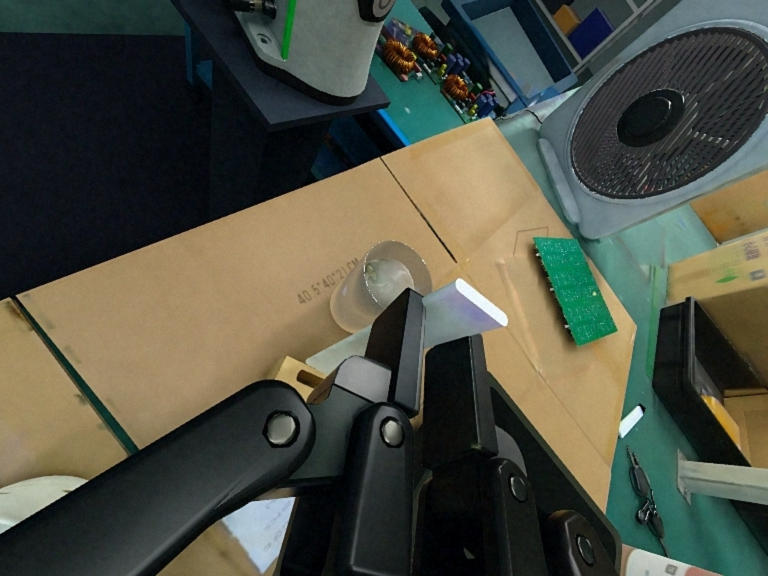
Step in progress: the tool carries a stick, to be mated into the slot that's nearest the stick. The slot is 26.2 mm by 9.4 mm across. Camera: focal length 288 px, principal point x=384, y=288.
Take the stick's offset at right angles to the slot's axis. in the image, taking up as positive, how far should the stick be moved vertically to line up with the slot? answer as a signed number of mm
-8.1 mm
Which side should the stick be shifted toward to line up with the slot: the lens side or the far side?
the far side
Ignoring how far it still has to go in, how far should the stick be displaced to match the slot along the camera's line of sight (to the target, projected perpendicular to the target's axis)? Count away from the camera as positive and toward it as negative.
+3.0 mm
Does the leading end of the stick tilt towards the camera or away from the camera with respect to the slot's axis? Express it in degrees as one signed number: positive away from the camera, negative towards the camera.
1
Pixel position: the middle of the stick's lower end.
x=318, y=367
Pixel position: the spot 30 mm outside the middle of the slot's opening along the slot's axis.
x=326, y=377
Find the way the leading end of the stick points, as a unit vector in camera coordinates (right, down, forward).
[-0.48, 0.33, 0.81]
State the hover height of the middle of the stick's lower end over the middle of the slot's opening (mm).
28.4
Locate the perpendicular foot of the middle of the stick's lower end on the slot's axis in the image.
x=325, y=377
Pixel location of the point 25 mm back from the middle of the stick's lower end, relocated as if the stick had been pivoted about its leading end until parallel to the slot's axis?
x=331, y=362
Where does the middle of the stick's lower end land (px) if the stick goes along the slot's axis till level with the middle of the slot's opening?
x=306, y=371
